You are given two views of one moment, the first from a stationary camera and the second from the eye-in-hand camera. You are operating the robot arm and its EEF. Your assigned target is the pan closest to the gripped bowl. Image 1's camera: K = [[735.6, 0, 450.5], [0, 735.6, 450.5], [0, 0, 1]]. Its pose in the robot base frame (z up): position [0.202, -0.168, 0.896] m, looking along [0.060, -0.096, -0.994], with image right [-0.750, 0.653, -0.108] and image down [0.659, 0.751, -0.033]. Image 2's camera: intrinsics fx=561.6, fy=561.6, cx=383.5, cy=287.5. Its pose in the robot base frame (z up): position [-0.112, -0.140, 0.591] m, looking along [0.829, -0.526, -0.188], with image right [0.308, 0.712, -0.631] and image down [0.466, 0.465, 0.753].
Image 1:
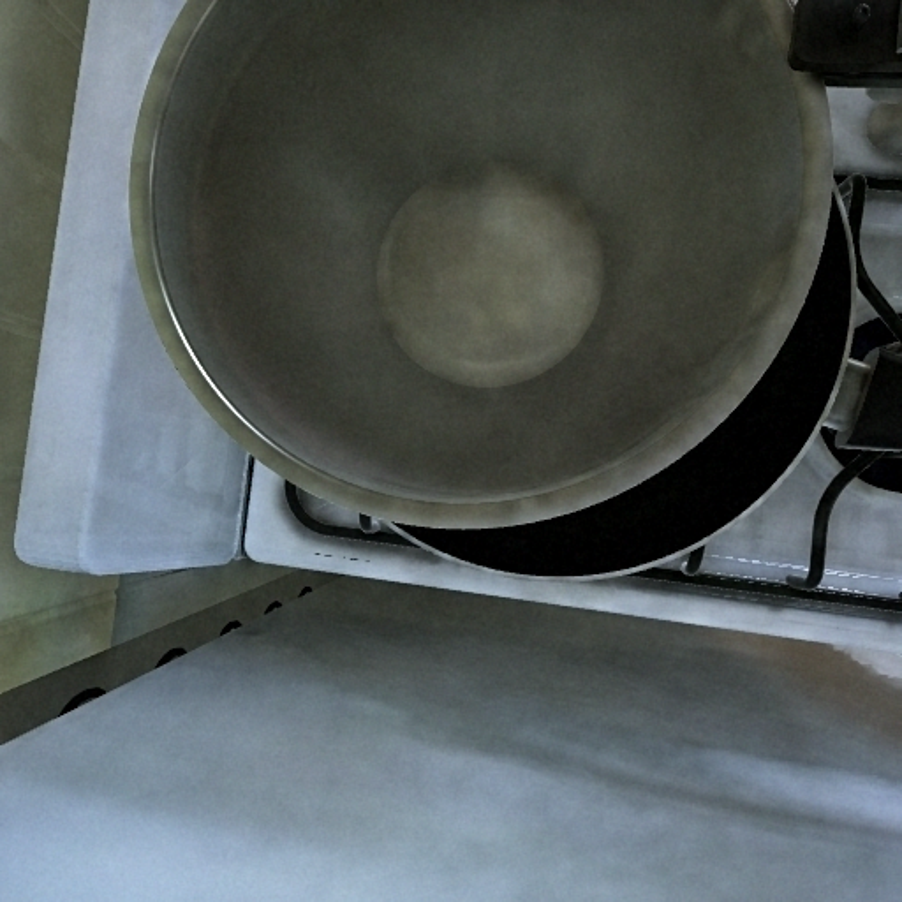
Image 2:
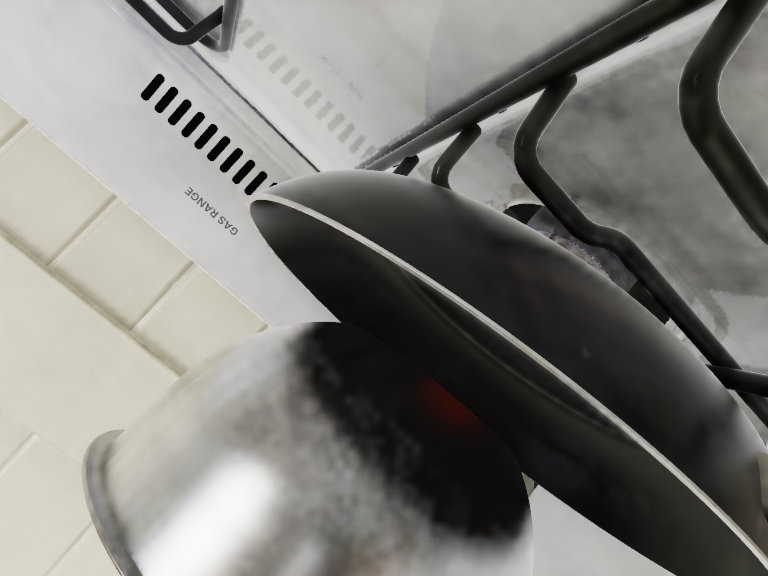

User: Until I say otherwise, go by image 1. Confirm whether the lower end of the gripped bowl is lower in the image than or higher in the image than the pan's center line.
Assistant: Higher
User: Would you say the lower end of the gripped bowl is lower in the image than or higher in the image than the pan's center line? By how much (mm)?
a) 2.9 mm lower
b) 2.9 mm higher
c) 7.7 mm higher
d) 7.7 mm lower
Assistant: c
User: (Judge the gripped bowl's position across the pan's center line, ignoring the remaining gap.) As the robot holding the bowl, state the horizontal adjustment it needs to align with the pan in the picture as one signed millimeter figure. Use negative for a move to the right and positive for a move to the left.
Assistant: -29.9 mm
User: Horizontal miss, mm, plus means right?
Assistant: -29.9 mm
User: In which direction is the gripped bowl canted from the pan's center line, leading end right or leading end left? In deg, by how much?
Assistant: Right, 1.1°
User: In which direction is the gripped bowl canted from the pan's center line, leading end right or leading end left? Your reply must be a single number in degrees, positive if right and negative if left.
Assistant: 1.1
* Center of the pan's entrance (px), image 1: (553, 292)
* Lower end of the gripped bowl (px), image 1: (488, 274)
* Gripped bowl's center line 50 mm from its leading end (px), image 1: (478, 240)
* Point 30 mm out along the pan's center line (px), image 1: (555, 275)
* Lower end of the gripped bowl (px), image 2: (430, 390)
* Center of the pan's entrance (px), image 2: (469, 400)
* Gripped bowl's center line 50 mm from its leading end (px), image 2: (367, 469)
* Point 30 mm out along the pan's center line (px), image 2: (429, 452)
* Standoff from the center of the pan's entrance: 5.3 mm
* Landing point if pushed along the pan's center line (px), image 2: (436, 382)
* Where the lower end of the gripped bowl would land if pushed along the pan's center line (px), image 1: (488, 278)
